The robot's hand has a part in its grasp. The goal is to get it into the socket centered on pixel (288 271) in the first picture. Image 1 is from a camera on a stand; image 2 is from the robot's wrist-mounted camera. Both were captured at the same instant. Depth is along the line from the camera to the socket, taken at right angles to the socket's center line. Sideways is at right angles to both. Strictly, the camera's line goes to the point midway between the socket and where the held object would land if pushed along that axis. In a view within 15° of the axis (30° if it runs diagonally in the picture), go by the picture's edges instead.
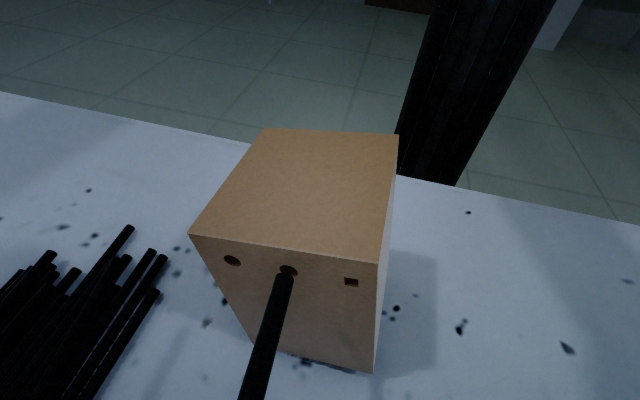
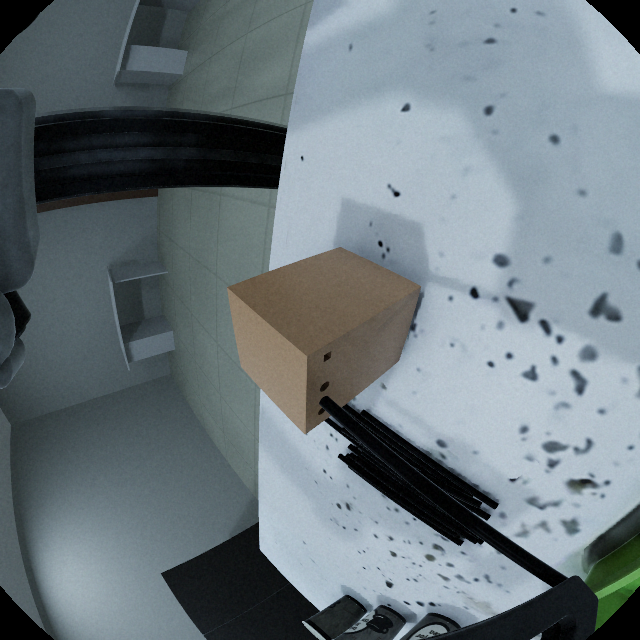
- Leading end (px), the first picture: [284, 278]
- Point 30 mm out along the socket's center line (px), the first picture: [242, 388]
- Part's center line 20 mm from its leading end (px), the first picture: [261, 360]
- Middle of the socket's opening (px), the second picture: [324, 386]
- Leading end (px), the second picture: [323, 400]
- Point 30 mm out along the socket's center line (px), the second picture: [379, 432]
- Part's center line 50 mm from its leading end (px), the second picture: [424, 486]
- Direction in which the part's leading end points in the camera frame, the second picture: [-0.62, -0.40, 0.68]
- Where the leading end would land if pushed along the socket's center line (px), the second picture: [313, 391]
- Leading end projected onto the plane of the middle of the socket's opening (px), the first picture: [292, 258]

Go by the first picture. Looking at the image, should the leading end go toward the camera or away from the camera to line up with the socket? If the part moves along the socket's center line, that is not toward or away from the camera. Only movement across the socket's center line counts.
Away

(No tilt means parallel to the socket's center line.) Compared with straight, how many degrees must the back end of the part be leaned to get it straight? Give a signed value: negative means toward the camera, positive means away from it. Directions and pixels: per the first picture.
+6.8°

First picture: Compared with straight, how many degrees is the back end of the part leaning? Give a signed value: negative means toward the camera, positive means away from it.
-6.8°

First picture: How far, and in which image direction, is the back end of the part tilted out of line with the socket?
5.1° to the right

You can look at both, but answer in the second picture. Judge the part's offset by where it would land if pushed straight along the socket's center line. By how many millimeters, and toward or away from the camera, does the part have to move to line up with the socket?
5.2 mm away from the camera.
